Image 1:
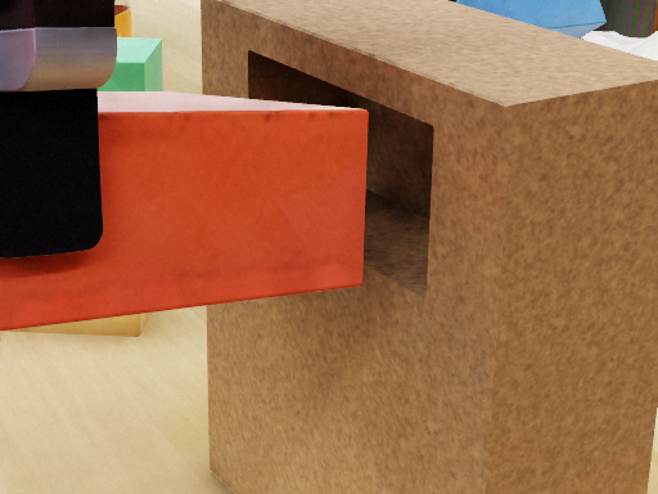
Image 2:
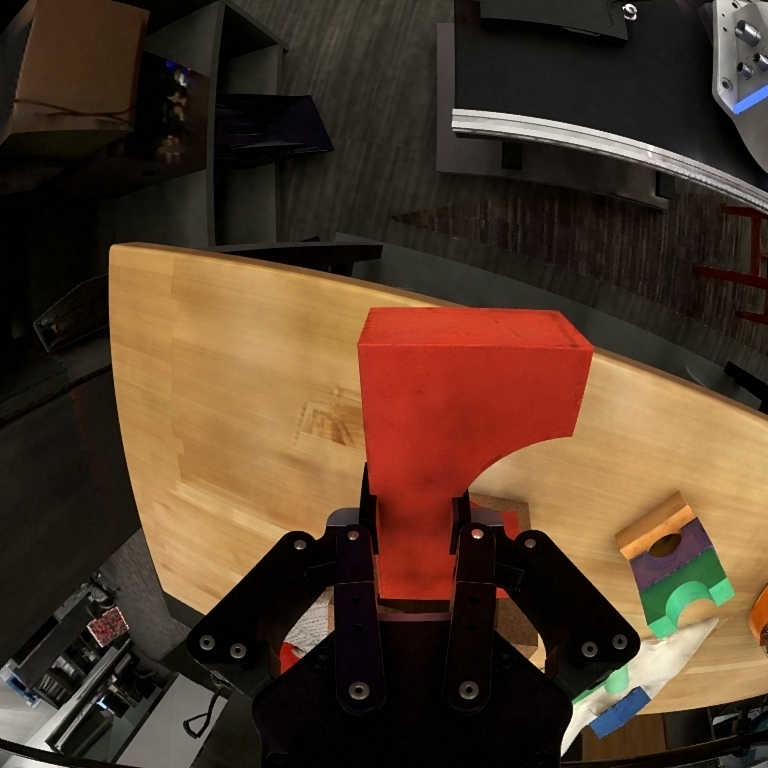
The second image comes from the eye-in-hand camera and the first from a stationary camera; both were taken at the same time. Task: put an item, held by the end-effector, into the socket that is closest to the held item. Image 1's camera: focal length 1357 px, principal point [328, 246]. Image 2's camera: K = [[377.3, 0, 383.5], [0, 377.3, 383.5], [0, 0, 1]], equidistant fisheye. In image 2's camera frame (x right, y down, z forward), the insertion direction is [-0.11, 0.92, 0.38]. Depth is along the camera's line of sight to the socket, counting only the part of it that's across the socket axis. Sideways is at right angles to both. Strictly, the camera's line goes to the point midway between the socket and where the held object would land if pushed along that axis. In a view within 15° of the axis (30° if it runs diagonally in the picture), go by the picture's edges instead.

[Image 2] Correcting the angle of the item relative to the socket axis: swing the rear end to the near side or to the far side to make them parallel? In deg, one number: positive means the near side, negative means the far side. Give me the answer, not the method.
-9.7
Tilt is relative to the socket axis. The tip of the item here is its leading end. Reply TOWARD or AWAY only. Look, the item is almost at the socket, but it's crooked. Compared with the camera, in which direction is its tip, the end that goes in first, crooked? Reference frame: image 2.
AWAY
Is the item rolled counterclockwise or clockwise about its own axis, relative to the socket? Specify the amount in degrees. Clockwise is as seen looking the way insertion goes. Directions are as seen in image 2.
counterclockwise, 9.9°
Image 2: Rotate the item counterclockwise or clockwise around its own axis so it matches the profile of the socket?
clockwise
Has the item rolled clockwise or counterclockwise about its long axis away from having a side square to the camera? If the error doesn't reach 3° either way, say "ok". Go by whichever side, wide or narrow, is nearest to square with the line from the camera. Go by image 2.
counterclockwise
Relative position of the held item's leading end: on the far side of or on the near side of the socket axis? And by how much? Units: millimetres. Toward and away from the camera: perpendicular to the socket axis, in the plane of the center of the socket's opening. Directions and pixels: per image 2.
far side, 0.3 mm
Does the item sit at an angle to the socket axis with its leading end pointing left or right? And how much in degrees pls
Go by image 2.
right, 5.1°
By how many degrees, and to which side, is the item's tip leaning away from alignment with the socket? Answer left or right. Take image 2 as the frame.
5.1 degrees, right
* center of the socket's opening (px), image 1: [330, 165]
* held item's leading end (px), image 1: [255, 180]
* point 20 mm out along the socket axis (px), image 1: [255, 179]
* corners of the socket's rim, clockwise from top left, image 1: [248, 49], [434, 126], [426, 300], [248, 197]
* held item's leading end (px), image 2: [446, 573]
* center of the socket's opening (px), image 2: [439, 593]
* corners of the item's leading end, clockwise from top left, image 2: [385, 547], [504, 547], [512, 597], [379, 598]
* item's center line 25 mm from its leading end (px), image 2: [450, 549]
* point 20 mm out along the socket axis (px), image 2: [446, 573]
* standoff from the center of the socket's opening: 19.9 mm
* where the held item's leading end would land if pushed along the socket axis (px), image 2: [439, 593]
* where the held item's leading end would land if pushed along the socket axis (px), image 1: [330, 166]
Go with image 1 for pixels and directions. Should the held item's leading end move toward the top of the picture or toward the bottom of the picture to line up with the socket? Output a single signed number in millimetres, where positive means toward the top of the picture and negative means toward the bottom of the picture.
0.2
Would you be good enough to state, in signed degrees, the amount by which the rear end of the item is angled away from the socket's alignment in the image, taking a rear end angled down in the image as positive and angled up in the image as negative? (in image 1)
-6.0°
